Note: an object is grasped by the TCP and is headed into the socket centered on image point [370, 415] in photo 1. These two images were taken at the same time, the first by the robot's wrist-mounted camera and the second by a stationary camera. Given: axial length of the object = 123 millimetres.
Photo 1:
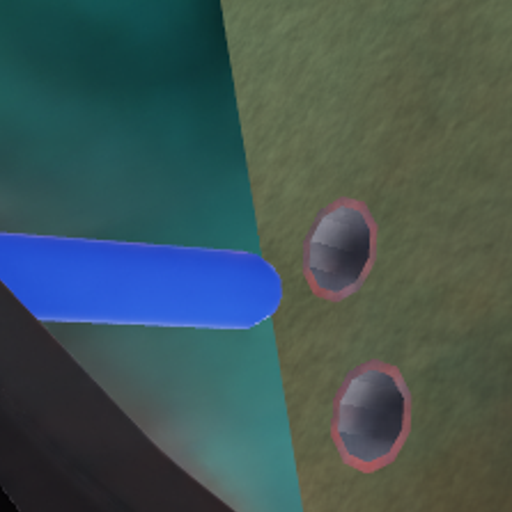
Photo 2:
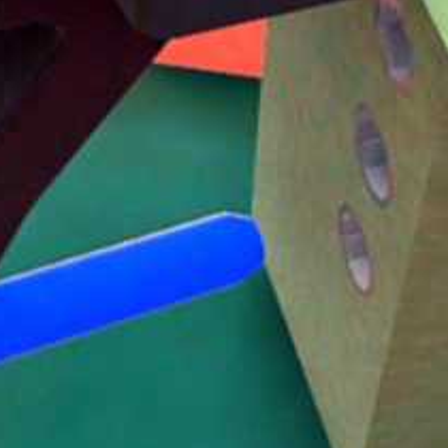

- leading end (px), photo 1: (264,291)
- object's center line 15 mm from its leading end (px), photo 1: (140,283)
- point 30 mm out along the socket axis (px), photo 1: (141,369)
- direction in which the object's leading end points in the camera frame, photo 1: [0.82, 0.10, 0.56]
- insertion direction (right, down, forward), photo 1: [0.77, 0.24, 0.60]
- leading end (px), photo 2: (253,240)
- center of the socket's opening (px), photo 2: (372,156)
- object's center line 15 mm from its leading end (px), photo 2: (124,282)
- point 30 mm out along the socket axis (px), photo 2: (92,223)
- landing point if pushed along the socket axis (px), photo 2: (361,213)
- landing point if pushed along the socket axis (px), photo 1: (352,313)
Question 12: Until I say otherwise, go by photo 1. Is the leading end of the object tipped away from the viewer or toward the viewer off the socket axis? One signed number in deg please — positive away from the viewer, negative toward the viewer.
-3
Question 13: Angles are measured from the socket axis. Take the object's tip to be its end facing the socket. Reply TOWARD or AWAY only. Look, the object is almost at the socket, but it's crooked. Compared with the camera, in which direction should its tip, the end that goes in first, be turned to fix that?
AWAY
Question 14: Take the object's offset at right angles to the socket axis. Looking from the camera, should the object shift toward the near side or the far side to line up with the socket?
Near side
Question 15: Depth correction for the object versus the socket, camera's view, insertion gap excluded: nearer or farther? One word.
nearer
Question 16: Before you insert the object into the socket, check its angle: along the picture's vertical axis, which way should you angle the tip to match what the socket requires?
Down
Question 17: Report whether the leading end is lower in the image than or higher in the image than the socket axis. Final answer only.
higher
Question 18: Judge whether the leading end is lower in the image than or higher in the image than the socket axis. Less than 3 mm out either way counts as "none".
higher
